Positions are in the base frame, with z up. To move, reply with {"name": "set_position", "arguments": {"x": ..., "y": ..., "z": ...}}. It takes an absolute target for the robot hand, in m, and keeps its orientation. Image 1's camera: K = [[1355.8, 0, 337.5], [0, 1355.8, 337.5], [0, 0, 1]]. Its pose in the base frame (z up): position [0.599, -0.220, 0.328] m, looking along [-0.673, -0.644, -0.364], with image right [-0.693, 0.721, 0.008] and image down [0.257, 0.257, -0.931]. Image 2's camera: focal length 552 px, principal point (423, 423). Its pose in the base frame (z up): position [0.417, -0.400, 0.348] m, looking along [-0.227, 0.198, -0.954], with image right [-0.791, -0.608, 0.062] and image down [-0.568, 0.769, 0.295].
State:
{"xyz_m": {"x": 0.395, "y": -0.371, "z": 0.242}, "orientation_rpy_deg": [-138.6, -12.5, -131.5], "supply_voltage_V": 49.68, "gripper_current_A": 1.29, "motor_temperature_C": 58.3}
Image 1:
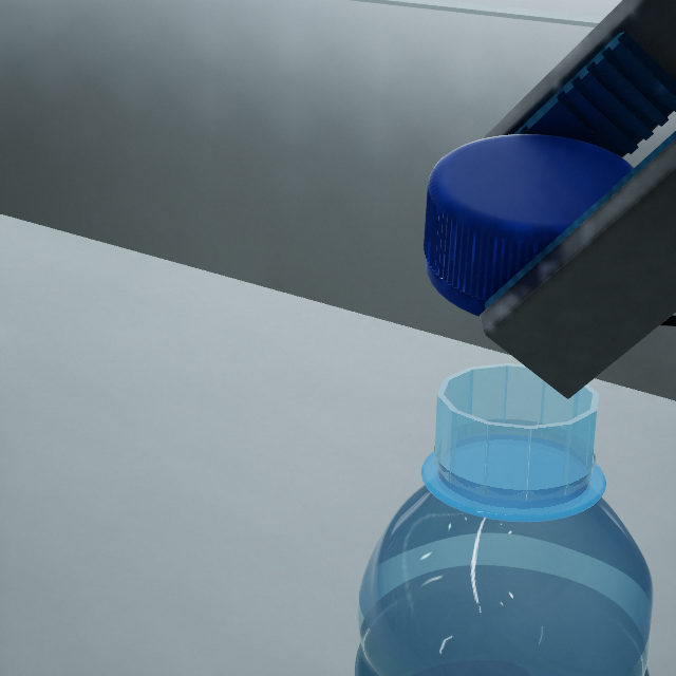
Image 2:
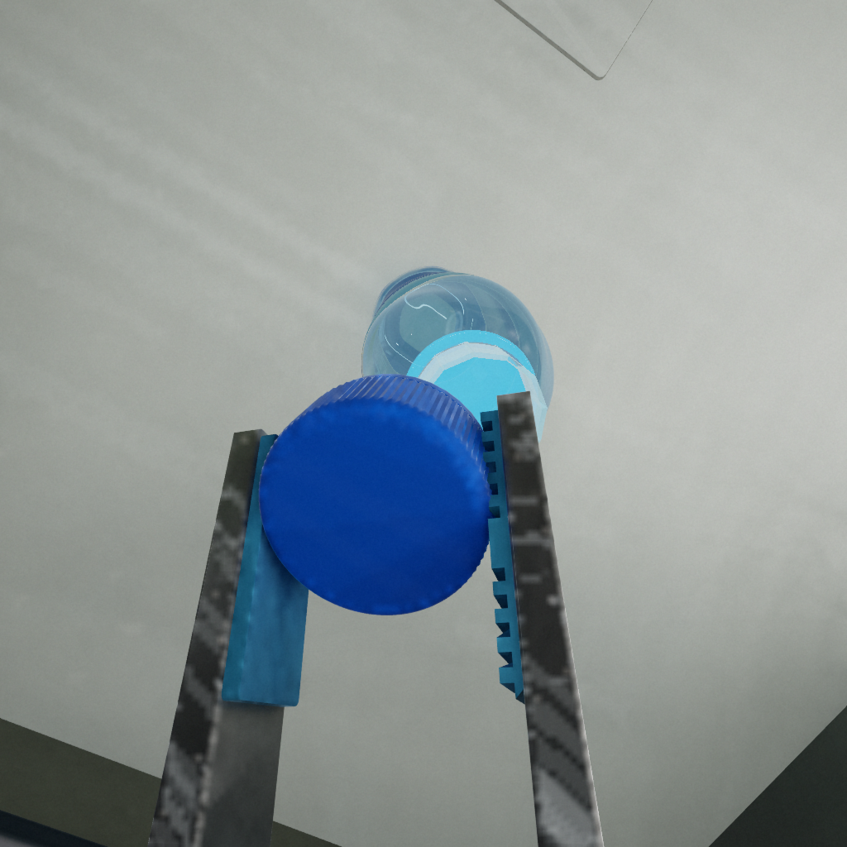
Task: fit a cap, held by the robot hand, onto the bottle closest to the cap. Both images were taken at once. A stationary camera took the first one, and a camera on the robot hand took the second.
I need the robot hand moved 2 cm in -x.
{"name": "set_position", "arguments": {"x": 0.375, "y": -0.371, "z": 0.242}}
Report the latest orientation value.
[-138.6, -12.5, -131.5]
